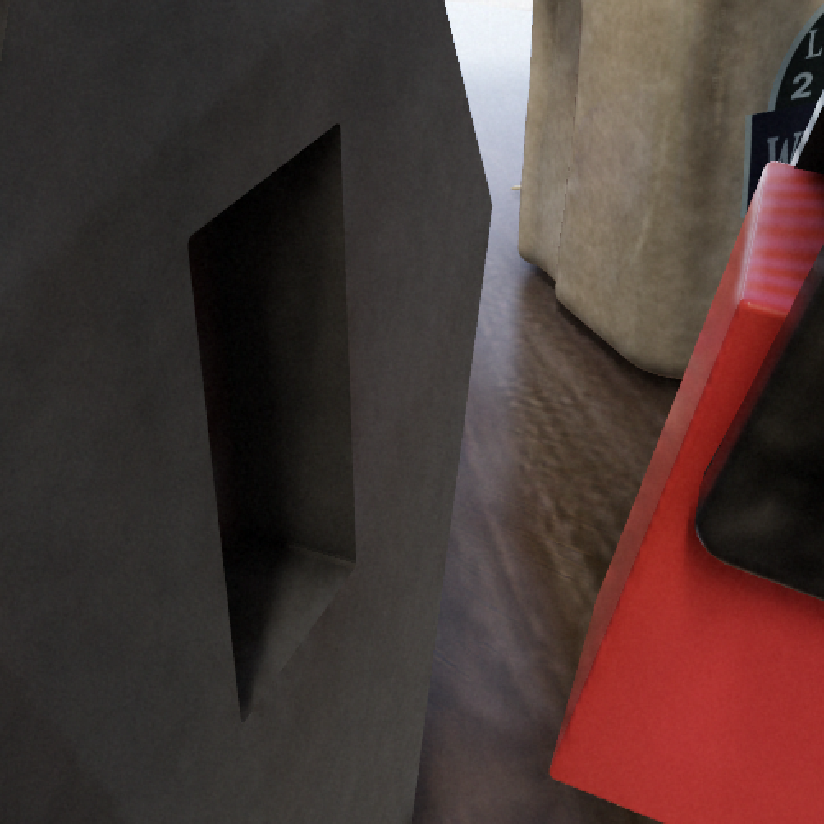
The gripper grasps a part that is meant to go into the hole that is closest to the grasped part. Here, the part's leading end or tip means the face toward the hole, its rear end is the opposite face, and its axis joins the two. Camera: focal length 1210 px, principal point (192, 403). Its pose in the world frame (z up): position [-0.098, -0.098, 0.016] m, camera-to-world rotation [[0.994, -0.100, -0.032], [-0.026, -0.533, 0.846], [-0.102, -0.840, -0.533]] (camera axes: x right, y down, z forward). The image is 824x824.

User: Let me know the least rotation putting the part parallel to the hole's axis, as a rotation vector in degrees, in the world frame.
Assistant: [-6, -9, -6]

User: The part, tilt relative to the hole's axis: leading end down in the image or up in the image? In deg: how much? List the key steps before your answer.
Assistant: Leading end at (650, 486)
10 mm back along its center line: (755, 520)
If it were straight, that would be at (758, 510)
The difference has a component of 9.6 px down in the image
At about 10.41 px/mm, that's 9.6 / 10.41 = 0.9 mm
Its rear end leans asin(0.9 / 10) = 5° that way, so its leading end points up in the image
=> Up, 5 degrees

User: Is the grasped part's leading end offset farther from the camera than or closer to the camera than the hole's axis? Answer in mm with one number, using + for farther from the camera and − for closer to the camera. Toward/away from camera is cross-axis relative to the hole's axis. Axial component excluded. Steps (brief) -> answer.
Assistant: Leading end at (650, 486), hole at (288, 435)
Gap along the axis ≈ 37.7 mm
Pushed straight in, it lands at (309, 408)
Its miss has a component of 13.6 px farther from the camera
Scale that way ≈ 3.59 px/mm
Offset = 13.6 / 3.59 = 3.8 mm
=> +3.8

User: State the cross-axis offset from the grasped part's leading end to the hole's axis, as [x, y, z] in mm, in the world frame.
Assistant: [-2.8, -4.3, -0.5]

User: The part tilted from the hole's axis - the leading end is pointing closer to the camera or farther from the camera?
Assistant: Closer

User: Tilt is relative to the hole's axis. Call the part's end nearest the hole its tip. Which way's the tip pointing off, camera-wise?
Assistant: Toward the camera.

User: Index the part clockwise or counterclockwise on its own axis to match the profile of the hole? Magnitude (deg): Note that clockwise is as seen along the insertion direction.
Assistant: 0 degrees
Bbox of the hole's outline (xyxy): [186, 119, 356, 726]
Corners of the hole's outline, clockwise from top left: (186, 239), (340, 119), (356, 565), (241, 726)
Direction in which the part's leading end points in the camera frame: [-0.90, -0.31, 0.30]
